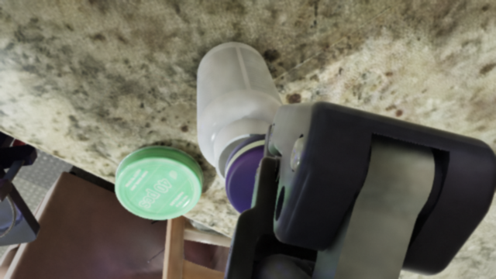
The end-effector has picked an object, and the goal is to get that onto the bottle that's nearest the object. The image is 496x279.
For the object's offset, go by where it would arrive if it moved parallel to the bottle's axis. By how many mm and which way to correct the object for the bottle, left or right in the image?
7.0 mm left

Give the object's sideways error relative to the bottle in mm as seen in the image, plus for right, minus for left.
+7.0 mm

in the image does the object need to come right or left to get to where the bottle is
left

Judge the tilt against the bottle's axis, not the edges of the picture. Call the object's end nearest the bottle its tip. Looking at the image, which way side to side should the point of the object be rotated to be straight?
Left

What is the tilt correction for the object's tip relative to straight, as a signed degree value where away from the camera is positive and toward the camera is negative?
-8°

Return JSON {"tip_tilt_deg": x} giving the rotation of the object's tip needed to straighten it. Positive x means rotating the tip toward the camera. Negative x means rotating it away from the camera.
{"tip_tilt_deg": 8}

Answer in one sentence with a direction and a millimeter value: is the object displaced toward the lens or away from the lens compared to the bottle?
It is displaced 2.8 mm away from the lens.

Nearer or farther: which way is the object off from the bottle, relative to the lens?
Farther

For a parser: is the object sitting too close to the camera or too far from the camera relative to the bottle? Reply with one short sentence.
It is too far from the camera.
